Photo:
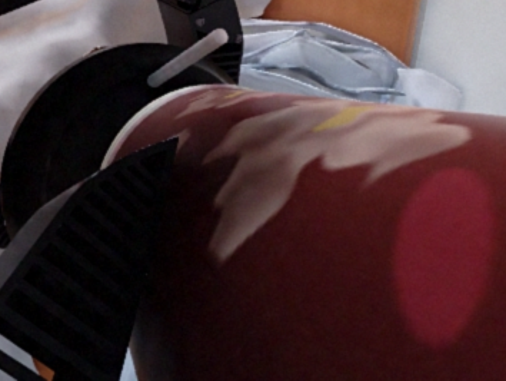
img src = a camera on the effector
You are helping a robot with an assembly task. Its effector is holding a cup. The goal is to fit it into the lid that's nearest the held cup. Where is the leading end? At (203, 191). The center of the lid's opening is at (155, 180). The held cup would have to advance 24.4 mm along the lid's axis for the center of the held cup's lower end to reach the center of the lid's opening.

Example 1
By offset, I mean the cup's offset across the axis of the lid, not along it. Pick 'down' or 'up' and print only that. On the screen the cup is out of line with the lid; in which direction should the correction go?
down
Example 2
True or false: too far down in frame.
False
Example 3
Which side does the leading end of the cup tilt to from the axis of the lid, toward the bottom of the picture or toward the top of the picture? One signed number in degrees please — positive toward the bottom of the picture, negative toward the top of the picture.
-1
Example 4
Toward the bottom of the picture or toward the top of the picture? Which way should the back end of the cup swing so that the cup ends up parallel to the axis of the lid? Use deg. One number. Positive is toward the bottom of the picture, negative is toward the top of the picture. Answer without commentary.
-1
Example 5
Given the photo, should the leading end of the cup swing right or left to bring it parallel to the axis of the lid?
left
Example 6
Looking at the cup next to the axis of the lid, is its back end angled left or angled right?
left
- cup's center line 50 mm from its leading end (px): (282, 255)
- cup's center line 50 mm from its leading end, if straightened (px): (298, 246)
